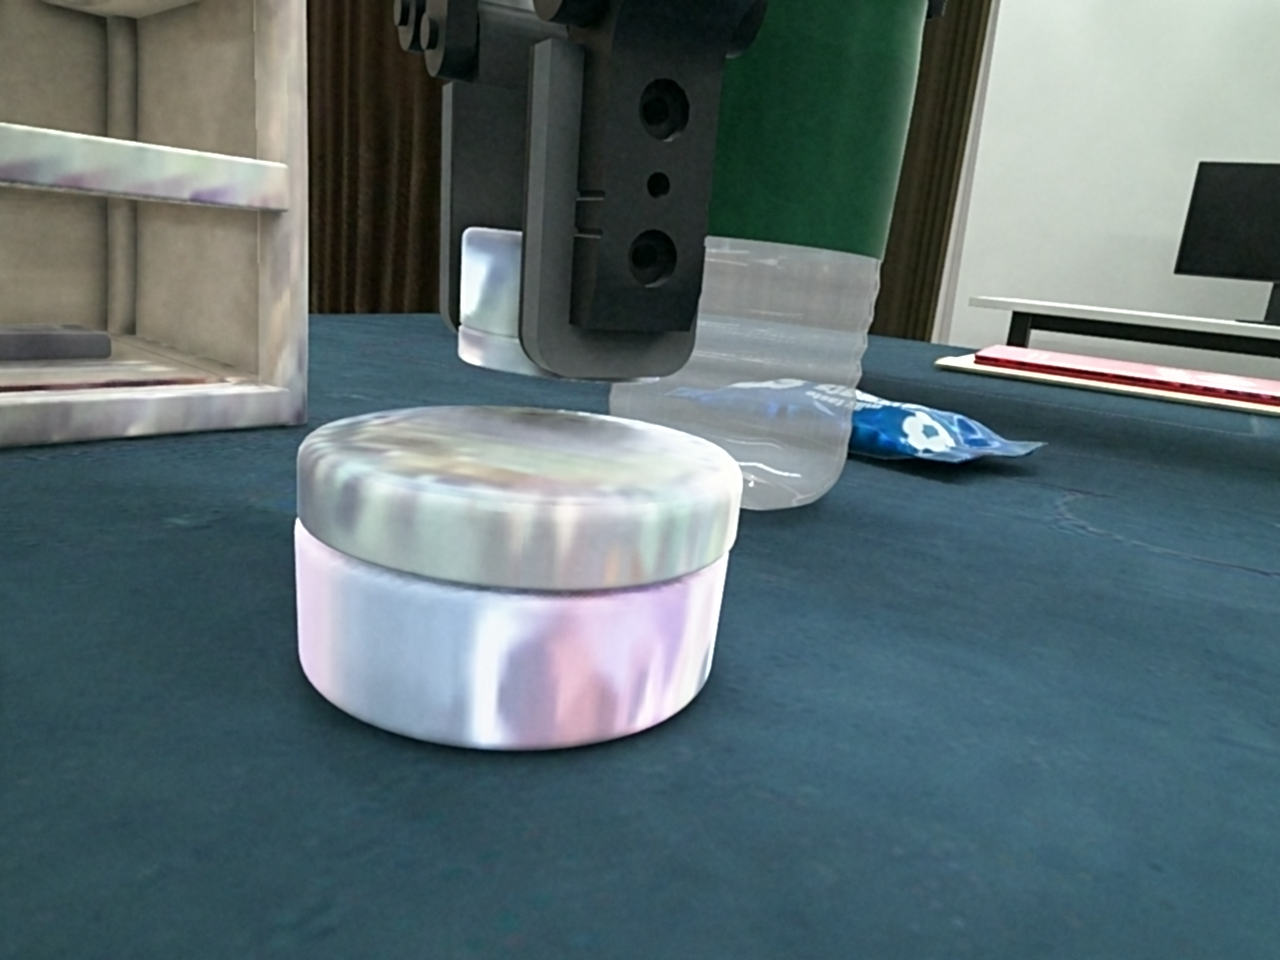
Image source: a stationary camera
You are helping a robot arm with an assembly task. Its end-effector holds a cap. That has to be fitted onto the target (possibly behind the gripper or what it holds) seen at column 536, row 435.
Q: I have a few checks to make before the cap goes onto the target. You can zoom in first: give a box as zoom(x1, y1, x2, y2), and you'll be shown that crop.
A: zoom(260, 90, 1050, 880)
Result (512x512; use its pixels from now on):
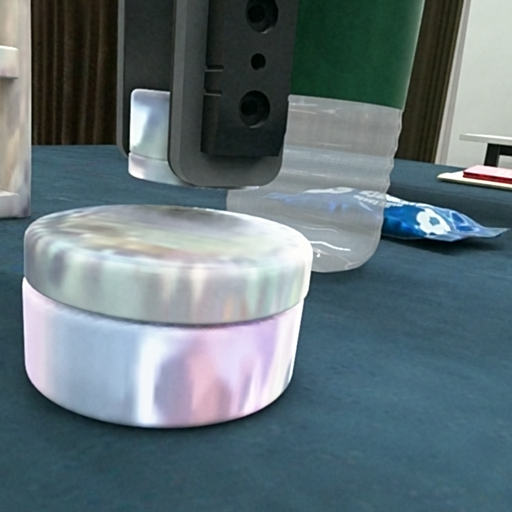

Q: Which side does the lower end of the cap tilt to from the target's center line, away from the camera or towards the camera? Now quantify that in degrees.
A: 0°

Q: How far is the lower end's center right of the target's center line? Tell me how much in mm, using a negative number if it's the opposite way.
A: 3

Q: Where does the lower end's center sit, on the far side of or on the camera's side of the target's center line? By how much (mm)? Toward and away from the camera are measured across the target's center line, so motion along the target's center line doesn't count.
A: far side, 10 mm

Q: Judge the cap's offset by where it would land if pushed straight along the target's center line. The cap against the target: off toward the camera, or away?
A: away

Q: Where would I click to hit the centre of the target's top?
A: (178, 223)

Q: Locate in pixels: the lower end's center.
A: (194, 182)

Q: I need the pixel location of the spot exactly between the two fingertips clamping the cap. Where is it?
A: (191, 139)

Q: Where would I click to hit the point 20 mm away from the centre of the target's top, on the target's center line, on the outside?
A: (185, 128)

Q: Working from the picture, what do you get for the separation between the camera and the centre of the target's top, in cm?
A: 12.6 cm

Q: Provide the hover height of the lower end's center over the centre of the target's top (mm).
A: 8 mm

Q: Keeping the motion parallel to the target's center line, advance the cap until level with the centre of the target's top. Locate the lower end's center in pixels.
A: (192, 215)
